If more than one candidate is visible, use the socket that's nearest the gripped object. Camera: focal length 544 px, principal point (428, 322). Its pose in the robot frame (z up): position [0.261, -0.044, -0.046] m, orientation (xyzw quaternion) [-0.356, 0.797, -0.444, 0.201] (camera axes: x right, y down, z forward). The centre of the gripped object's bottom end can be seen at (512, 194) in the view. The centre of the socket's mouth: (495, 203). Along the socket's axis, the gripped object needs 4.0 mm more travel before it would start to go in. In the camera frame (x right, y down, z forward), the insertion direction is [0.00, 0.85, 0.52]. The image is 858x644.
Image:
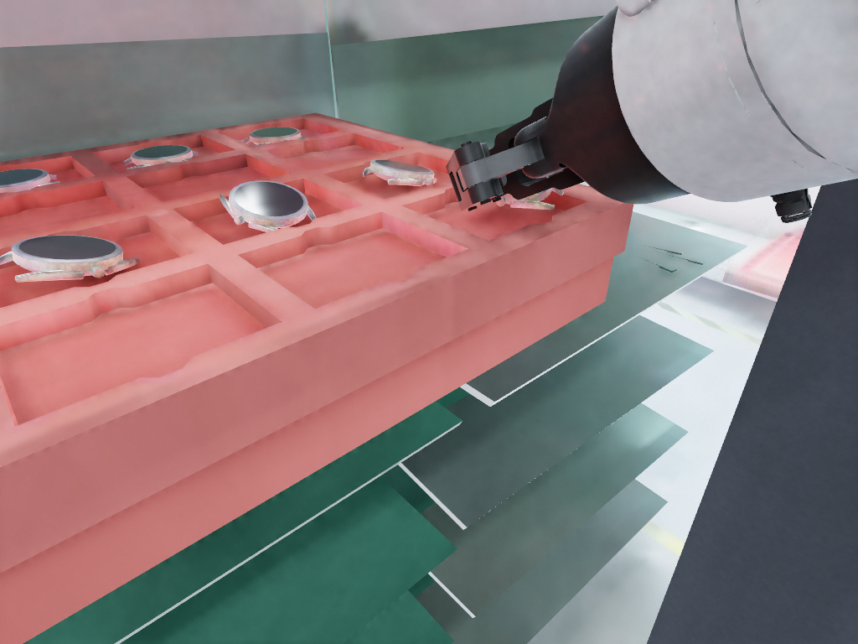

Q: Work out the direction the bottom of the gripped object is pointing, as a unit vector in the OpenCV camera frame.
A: [-0.04, 0.79, 0.61]
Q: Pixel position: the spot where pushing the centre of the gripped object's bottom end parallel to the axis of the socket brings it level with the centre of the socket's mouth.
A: (512, 200)
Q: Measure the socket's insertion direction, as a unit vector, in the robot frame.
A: [0.00, 0.00, -1.00]
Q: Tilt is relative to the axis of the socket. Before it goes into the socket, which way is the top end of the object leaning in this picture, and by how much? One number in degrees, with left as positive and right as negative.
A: -3°
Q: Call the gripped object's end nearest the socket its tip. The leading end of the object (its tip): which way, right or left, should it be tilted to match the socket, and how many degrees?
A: Right, 3°
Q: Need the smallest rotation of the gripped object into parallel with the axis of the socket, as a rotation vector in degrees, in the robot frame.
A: [2, 6, 0]
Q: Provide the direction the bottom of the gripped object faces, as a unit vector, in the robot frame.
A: [0.11, -0.04, -0.99]
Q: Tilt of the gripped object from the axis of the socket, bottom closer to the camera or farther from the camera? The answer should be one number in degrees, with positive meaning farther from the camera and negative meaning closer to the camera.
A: 6
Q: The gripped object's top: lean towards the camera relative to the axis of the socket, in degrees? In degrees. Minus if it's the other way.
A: 6
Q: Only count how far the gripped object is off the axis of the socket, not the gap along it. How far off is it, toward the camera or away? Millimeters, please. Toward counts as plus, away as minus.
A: -7.7 mm
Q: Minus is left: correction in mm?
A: -9.9 mm
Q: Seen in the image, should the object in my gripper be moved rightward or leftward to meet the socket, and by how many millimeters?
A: Leftward, 9.9 mm
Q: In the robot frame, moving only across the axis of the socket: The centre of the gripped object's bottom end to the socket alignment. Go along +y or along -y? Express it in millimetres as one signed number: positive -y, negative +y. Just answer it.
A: -12.3
